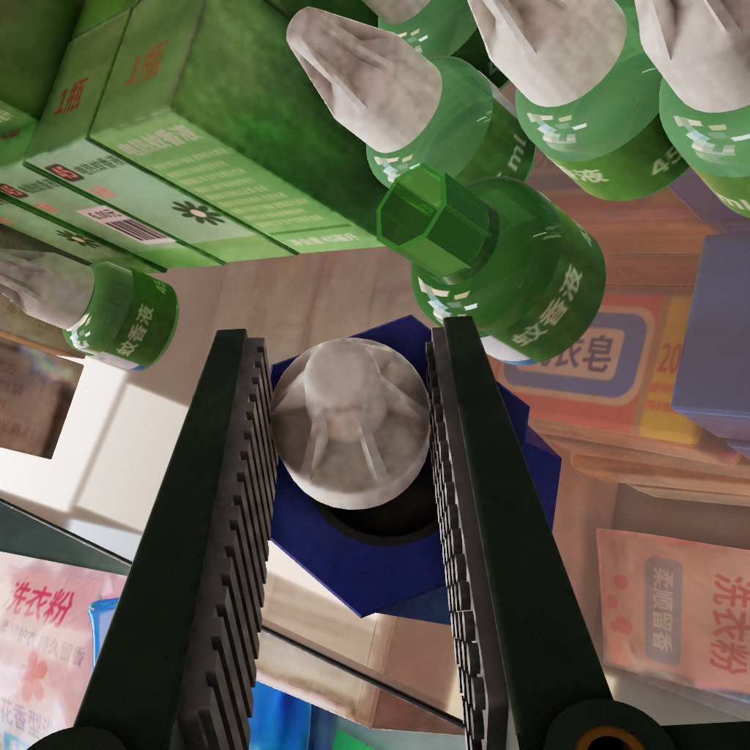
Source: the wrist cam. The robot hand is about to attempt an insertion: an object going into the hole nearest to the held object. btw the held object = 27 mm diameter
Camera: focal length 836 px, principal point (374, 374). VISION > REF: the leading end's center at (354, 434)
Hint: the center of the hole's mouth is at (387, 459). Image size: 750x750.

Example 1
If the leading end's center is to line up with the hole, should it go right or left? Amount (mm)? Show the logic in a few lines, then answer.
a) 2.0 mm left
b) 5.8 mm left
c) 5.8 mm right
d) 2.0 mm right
Leading end at (354, 434), hole at (387, 459)
Gap along the axis ≈ 5.9 mm
Pushed straight in, it lands at (355, 439)
Its miss has a component of 31.3 px left
Scale that way ≈ 5.38 px/mm
Offset = 31.3 / 5.38 = 5.8 mm
So: c
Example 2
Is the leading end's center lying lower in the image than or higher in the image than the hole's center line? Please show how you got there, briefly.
Leading end at (354, 434), hole at (387, 459)
Gap along the axis ≈ 5.9 mm
Pushed straight in, it lands at (355, 439)
Its miss has a component of 20.1 px up in the image
Scale that way ≈ 5.35 px/mm
Offset = 20.1 / 5.35 = 3.8 mm
So: Higher
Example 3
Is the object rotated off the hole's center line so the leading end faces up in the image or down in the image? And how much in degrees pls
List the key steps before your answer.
Leading end at (354, 434)
30 mm back along its center line: (344, 390)
If it were straight, that would be at (345, 400)
The difference has a component of 9.9 px up in the image
At about 6.76 px/mm, that's 9.9 / 6.76 = 1.5 mm
Its tail end leans asin(1.5 / 30) = 3° that way, so its leading end points down in the image
So: Down, 3°
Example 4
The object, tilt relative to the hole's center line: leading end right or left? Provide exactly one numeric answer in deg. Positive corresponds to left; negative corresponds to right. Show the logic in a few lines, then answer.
Leading end at (354, 434)
30 mm back along its center line: (344, 390)
If it were straight, that would be at (345, 400)
The difference has a component of 1.6 px left
At about 6.9 px/mm, that's 1.6 / 6.9 = 0.2 mm
Its tail end leans asin(0.2 / 30) = 0° that way
So: 0
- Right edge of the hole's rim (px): (463, 459)
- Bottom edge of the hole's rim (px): (387, 536)
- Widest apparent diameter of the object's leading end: 151 px
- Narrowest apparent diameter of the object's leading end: 146 px
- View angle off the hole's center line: 8°
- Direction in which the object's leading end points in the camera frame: [0.02, 0.28, 0.96]
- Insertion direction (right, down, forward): [0.02, 0.23, 0.97]
